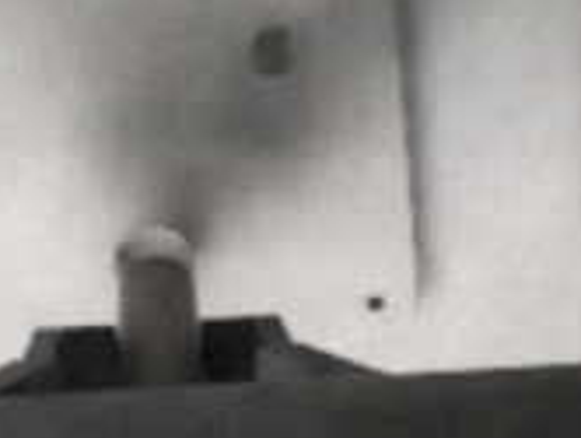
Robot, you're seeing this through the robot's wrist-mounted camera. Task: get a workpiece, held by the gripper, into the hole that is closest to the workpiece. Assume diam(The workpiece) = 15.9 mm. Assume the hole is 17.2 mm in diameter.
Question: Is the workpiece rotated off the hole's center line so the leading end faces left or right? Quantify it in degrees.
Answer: 1 degree right
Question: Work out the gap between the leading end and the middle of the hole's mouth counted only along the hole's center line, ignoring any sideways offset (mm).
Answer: 6.7
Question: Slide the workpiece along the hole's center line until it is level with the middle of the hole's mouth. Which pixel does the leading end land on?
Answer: [155, 270]
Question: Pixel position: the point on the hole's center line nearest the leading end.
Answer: [156, 280]
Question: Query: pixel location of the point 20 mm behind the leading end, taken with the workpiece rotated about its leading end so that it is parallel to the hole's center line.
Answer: [161, 343]
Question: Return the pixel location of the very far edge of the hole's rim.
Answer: [157, 298]
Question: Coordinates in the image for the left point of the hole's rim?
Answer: [114, 267]
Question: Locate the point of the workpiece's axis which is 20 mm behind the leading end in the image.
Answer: [159, 347]
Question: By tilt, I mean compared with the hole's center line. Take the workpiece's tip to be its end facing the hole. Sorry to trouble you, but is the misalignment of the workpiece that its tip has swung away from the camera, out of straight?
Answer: No
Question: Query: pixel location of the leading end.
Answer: [156, 287]
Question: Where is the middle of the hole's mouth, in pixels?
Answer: [154, 264]
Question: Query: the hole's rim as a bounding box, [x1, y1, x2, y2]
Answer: [114, 228, 194, 298]
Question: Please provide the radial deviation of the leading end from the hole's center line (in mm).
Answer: 1.6
